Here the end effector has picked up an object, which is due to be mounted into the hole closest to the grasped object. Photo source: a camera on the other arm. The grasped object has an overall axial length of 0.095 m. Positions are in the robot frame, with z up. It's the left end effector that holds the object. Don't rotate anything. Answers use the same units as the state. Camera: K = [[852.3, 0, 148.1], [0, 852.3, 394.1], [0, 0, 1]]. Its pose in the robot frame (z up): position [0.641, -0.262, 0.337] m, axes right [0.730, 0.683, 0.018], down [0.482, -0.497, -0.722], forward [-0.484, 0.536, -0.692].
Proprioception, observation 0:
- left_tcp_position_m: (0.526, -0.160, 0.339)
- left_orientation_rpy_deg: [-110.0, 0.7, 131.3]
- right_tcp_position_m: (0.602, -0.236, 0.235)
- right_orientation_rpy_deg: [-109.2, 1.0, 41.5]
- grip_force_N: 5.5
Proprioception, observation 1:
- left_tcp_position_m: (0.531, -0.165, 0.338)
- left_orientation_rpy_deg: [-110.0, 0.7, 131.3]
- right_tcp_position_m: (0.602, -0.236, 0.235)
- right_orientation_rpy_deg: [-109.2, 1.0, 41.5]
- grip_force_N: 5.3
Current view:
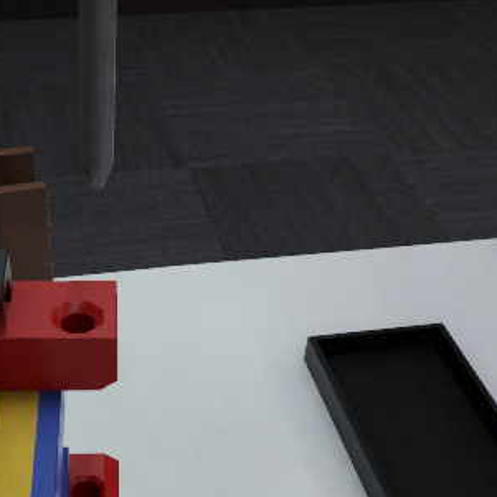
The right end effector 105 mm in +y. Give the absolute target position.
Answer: (0.602, -0.131, 0.235)
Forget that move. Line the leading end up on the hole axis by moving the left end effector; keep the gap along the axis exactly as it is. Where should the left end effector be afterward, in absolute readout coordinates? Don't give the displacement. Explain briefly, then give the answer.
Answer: Now at (0.531, -0.165, 0.338)
Move by (-0.005, -0.002, 0.000)
x: 0.531 - 0.005 = 0.526
y: -0.165 - 0.002 = -0.167
z: 0.338 + 0.000 = 0.338
Final answer: (0.526, -0.167, 0.338)
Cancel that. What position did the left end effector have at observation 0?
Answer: (0.526, -0.160, 0.339)
